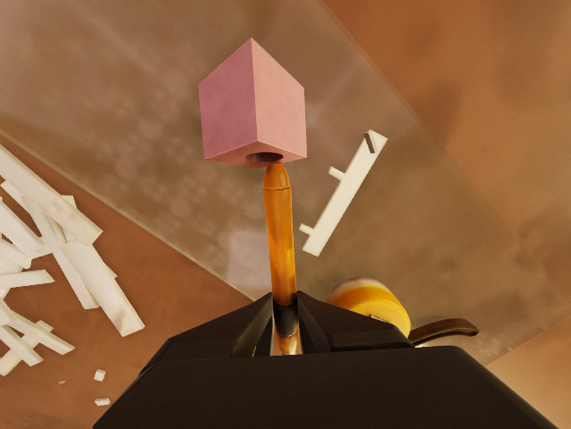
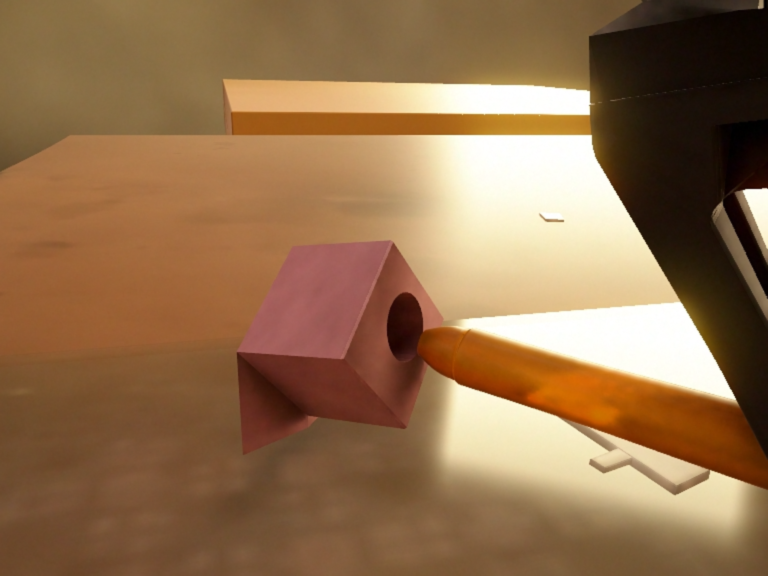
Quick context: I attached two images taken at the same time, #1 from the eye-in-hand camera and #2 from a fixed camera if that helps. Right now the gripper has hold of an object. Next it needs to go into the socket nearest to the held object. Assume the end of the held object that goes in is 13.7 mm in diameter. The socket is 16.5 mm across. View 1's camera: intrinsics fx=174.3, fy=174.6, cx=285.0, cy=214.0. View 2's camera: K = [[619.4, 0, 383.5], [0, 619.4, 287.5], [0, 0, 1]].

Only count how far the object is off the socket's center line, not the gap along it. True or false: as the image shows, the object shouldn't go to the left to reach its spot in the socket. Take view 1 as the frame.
False
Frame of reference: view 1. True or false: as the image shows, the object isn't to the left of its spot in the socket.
True
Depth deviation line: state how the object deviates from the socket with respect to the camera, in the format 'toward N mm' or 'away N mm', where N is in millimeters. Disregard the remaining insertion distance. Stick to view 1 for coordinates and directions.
away 5 mm
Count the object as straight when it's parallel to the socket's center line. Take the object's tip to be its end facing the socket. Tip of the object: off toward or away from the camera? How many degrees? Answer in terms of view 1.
Toward, 14°
